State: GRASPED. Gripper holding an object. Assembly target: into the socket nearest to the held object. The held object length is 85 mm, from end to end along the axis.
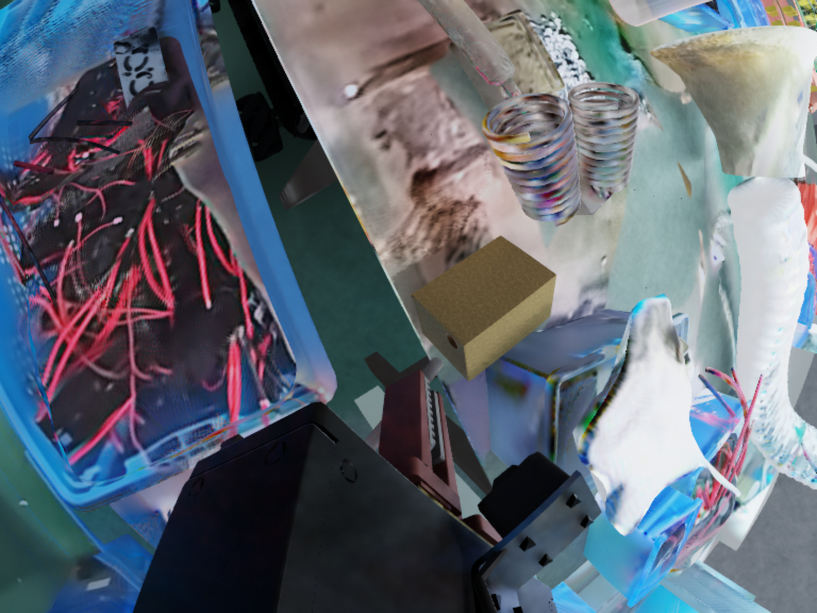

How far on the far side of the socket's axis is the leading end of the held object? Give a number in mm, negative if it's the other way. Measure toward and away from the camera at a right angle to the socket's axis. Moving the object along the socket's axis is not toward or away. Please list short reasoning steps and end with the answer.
Leading end at (439, 359), socket at (452, 342)
Gap along the axis ≈ 9.3 mm
Pushed straight in, it lands at (454, 348)
Its miss has a component of 2.0 px farther from the camera
Scale that way ≈ 0.56 px/mm
Offset = 2.0 / 0.56 = 3.6 mm
=> 3.6
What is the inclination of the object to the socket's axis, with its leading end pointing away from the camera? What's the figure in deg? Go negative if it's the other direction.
7
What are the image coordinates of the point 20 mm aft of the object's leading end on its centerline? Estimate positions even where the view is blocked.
(414, 391)
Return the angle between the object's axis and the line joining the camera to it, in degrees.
71
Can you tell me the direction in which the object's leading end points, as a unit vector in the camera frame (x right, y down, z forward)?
[0.61, -0.69, 0.38]
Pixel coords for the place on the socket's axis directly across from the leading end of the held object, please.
(436, 353)
